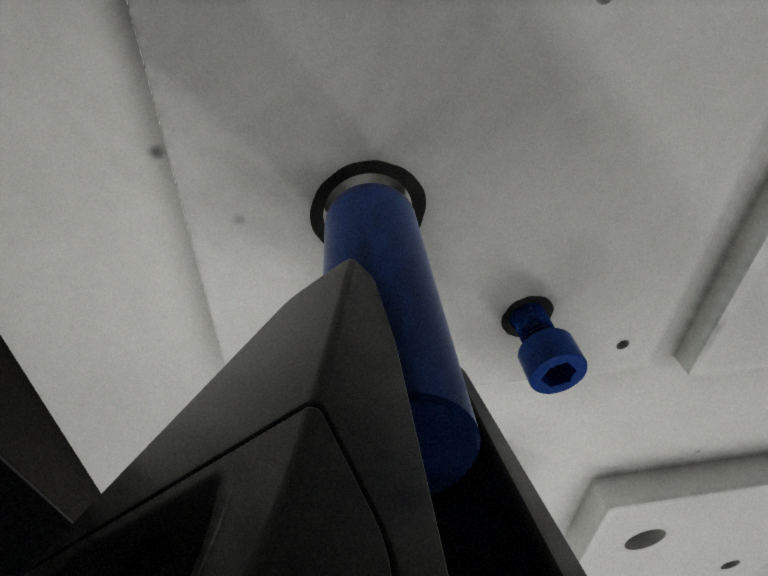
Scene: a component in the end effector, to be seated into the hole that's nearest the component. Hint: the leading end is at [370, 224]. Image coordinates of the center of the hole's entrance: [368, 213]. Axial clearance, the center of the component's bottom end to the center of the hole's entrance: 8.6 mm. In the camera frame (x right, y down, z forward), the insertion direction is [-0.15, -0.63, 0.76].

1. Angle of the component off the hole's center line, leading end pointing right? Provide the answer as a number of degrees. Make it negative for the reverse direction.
3
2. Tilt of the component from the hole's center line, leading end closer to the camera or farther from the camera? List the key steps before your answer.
Leading end at [370, 224]
20 mm back along its center line: [378, 288]
If it were straight, that would be at [389, 299]
The difference has a component of 12.5 px closer to the camera
At about 5.19 px/mm, that's 12.5 / 5.19 = 2.4 mm
Its tail end leans asin(2.4 / 20) = 7° that way, so its leading end points farther from the camera
Answer: Farther
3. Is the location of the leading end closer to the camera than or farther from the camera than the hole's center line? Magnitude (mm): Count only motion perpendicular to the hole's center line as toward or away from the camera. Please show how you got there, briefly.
Leading end at [370, 224], hole at [368, 213]
Gap along the axis ≈ 8.6 mm
Pushed straight in, it lands at [364, 199]
Its miss has a component of 14.7 px closer to the camera
Scale that way ≈ 4.55 px/mm
Offset = 14.7 / 4.55 = 3.2 mm
Answer: Closer, 3.2 mm
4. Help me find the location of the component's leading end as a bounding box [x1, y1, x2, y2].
[324, 181, 415, 264]
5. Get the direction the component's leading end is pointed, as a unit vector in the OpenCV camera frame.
[-0.08, -0.55, 0.83]
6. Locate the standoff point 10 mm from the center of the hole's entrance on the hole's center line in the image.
[375, 243]
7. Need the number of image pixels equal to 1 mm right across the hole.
5.2
